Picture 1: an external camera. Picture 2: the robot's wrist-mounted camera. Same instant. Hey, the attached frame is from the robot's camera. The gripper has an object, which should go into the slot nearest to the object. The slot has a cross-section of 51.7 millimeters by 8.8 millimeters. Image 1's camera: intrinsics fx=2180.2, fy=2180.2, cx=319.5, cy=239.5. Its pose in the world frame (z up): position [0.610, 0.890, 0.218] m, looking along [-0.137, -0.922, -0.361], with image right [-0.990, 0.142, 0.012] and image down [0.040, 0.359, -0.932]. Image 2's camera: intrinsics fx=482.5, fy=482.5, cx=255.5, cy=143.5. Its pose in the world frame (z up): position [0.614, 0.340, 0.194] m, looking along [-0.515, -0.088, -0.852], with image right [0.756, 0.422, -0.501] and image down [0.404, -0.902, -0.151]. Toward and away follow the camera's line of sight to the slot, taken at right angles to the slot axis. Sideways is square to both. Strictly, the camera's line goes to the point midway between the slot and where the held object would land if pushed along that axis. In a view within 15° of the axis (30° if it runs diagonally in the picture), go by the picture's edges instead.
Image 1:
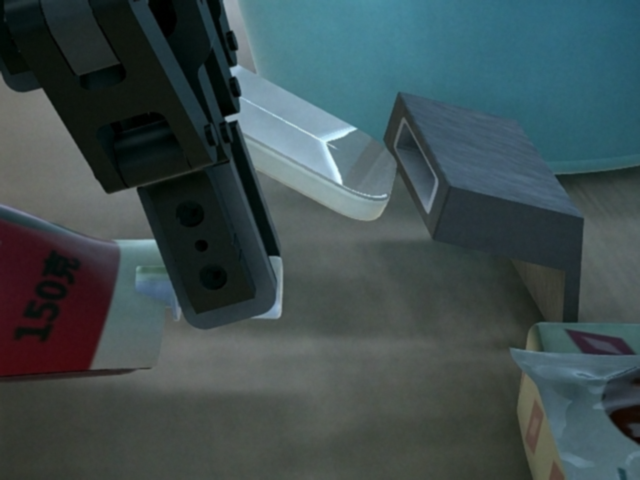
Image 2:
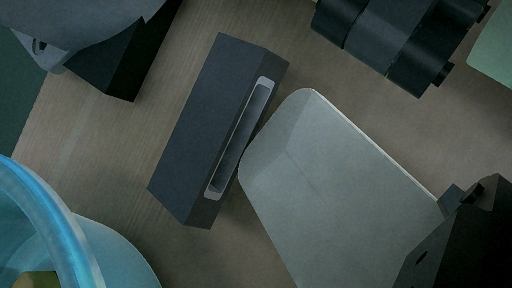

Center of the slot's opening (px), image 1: (415, 163)
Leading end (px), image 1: (389, 190)
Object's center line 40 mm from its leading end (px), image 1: (261, 122)
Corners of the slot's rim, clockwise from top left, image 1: (404, 120), (436, 179), (426, 209), (395, 148)
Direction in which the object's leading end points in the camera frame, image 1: [0.88, 0.47, 0.08]
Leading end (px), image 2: (269, 127)
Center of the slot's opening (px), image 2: (239, 139)
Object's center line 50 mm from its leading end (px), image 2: (320, 191)
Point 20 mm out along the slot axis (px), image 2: (266, 156)
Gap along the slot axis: 7.6 mm
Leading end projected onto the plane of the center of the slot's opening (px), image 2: (259, 121)
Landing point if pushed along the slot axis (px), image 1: (415, 196)

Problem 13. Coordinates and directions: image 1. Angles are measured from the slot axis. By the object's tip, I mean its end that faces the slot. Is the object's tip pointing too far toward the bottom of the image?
Yes

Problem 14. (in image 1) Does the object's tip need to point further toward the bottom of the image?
No

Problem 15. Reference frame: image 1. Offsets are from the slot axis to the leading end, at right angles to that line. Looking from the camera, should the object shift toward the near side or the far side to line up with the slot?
Far side

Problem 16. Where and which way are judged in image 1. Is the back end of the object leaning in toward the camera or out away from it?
away

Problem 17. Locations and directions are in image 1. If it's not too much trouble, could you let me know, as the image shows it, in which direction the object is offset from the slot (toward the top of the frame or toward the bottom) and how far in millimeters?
Toward the bottom of the frame, 9.1 mm

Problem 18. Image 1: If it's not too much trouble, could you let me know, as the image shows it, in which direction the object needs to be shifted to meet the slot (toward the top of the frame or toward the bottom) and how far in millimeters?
Toward the top of the frame, 9.1 mm

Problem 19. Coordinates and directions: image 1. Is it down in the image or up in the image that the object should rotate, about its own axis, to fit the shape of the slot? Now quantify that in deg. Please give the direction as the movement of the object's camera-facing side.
Up, 5 deg

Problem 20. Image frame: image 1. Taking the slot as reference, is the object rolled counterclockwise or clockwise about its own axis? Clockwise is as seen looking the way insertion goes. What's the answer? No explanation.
Clockwise

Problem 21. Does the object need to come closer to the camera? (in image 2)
Yes.

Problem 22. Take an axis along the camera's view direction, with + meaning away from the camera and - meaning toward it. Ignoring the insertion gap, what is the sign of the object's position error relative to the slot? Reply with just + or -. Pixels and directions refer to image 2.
+
